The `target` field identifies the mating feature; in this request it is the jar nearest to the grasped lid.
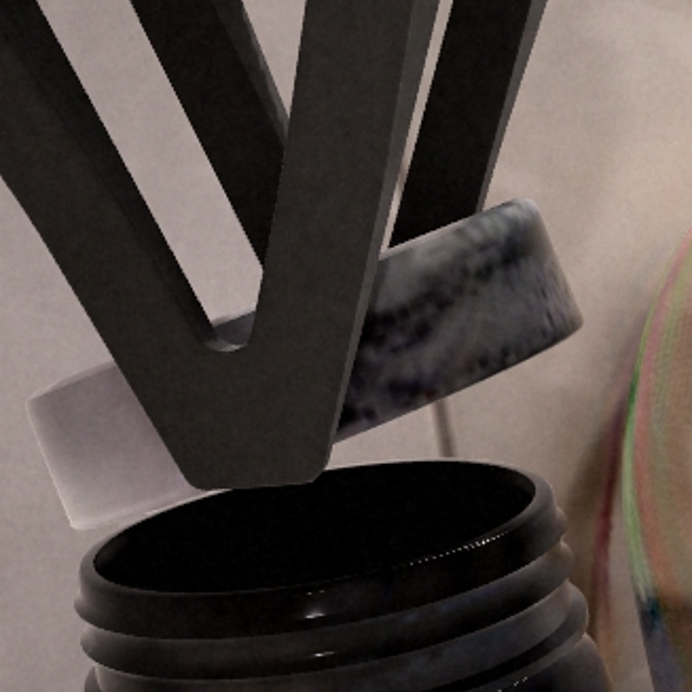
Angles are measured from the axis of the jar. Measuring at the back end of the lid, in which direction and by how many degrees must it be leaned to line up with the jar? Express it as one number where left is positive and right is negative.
-12°
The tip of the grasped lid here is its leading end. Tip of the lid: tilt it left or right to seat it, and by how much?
Left by 12°
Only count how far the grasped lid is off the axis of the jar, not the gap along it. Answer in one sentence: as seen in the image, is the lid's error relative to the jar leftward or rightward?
Its error is rightward.
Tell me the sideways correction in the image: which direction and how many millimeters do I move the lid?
Left, 3.7 mm
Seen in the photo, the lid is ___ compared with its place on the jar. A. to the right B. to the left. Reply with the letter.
A
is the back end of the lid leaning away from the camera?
yes
